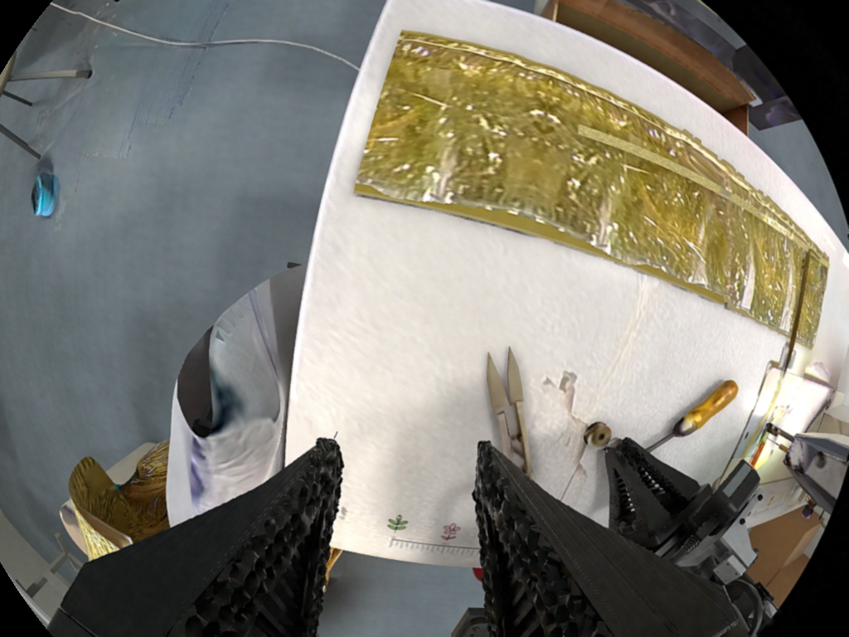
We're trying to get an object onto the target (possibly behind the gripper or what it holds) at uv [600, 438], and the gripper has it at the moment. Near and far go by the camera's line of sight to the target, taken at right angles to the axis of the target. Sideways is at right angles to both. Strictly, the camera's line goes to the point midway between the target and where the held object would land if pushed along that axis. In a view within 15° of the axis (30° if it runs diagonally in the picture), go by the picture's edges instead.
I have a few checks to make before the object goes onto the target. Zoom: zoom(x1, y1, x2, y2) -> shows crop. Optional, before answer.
zoom(560, 390, 660, 490)
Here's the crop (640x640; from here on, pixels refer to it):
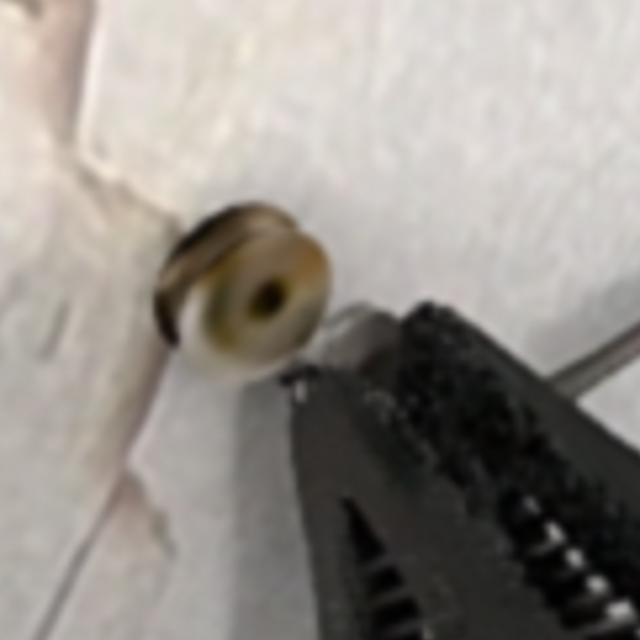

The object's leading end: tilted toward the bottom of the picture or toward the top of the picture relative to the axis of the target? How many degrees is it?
12 deg down

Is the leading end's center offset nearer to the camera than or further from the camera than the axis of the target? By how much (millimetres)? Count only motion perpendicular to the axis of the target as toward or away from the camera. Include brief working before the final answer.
Leading end at (341,359), target at (257,309)
Gap along the axis ≈ 5.5 mm
Pushed straight on, it lands at (322,339)
Its miss has a component of 67.3 px further from the camera
Scale that way ≈ 5.06 px/mm
Offset = 67.3 / 5.06 = 13.3 mm
Answer: 13.3 mm further

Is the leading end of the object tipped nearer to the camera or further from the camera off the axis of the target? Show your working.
Leading end at (341,359)
10 mm back along its center line: (392,387)
If it were straight, that would be at (378,397)
The difference has a component of 4.7 px further from the camera
At about 4.88 px/mm, that's 4.7 / 4.88 = 1.0 mm
Its back end leans asin(1.0 / 10) = 6° that way, so its leading end points nearer to the camera
Answer: nearer

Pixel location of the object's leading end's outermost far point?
(366,387)

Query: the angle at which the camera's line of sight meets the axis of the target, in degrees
44

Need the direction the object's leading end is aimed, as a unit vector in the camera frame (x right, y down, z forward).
[-0.24, -0.08, 0.97]
